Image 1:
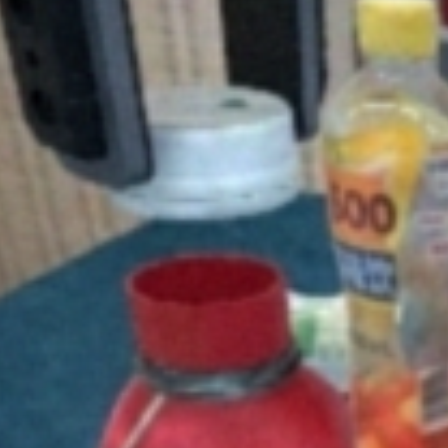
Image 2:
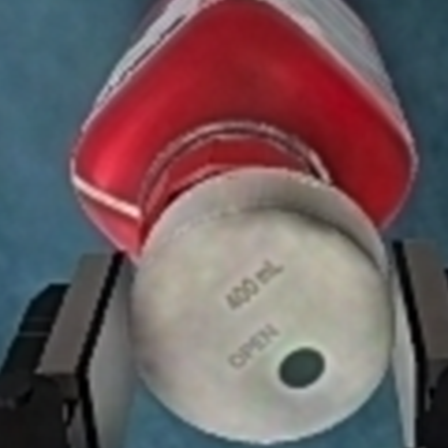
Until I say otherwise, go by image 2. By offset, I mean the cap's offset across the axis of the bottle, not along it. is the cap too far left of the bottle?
no
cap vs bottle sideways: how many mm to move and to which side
5.1 mm, left
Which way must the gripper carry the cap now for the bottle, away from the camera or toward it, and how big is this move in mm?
Away from the camera, 2.9 mm.
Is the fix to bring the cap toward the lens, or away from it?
Away from the lens, 2.9 mm.
